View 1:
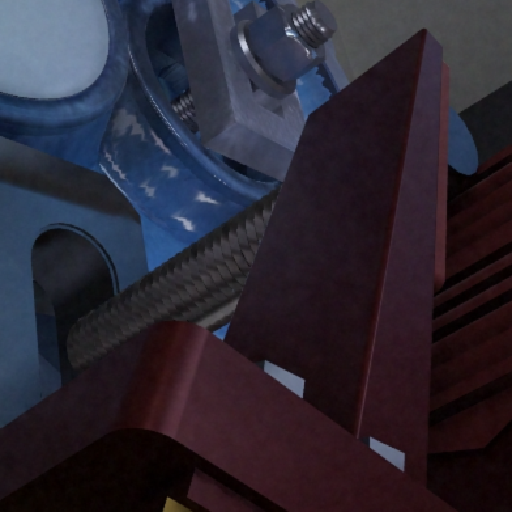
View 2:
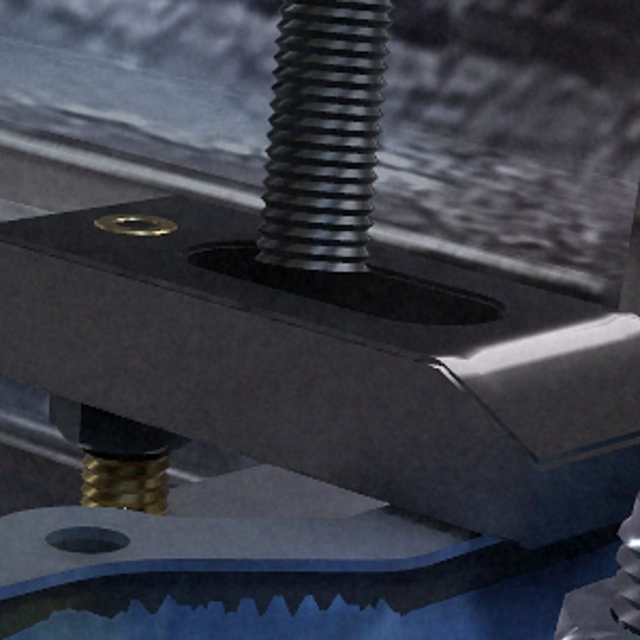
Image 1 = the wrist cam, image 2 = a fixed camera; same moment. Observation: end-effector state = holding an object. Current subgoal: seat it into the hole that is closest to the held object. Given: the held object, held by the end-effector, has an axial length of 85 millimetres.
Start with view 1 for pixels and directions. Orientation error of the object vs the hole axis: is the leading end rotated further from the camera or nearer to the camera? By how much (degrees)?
9 deg further
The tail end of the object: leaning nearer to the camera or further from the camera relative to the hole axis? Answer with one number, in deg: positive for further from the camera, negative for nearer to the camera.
-9
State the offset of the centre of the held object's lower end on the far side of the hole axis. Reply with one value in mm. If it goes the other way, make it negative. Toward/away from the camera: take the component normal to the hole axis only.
+0.6
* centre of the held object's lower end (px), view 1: [103, 350]
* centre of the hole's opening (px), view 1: [83, 340]
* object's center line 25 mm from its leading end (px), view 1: [184, 299]
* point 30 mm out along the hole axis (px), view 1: [197, 270]
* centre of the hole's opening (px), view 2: [338, 281]
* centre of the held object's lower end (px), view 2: [312, 264]
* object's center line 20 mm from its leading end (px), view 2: [326, 109]
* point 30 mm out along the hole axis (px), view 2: [353, 51]
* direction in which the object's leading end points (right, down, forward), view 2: [-0.10, 0.99, 0.12]
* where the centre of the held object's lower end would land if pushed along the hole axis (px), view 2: [311, 279]
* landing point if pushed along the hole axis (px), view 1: [95, 355]
